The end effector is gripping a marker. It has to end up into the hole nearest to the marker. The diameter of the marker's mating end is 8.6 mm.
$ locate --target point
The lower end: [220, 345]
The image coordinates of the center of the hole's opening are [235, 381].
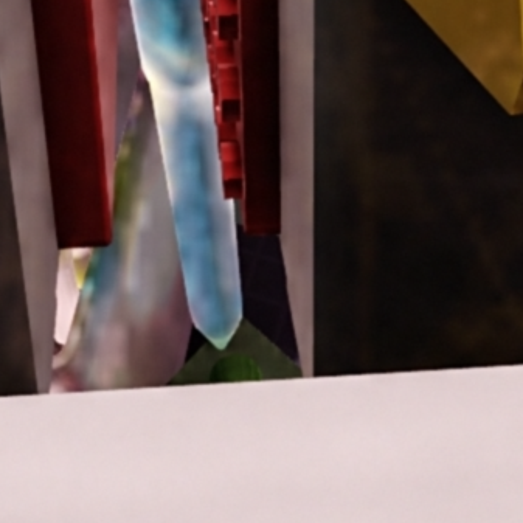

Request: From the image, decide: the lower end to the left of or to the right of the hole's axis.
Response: Left

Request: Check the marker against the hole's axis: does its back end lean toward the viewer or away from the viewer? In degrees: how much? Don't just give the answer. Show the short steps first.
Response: Lower end at [220, 345]
50 mm back along its center line: [203, 210]
If it were straight, that would be at [200, 217]
The difference has a component of 6.3 px away from the viewer
At about 6.37 px/mm, that's 6.3 / 6.37 = 1.0 mm
Its back end leans asin(1.0 / 50) = 1° that way, so its lower end points toward the viewer
Answer: 1 deg away

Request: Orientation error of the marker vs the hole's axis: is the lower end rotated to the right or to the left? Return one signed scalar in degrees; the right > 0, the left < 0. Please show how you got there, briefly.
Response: Lower end at [220, 345]
50 mm back along its center line: [203, 210]
If it were straight, that would be at [200, 217]
The difference has a component of 3.3 px to the right
At about 6.94 px/mm, that's 3.3 / 6.94 = 0.5 mm
Its back end leans asin(0.5 / 50) = 1° that way, so its lower end points to the left
Answer: -1

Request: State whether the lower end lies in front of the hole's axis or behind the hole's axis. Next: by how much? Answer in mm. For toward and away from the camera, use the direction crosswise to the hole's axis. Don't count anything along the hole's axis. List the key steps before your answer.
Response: Lower end at [220, 345], hole at [235, 381]
Gap along the axis ≈ 7.1 mm
Pushed straight in, it lands at [223, 359]
Its miss has a component of 23.3 px away from the viewer
Scale that way ≈ 5.56 px/mm
Offset = 23.3 / 5.56 = 4.2 mm
Answer: 4.2 mm behind
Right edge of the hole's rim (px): [262, 376]
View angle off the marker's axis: 22 deg
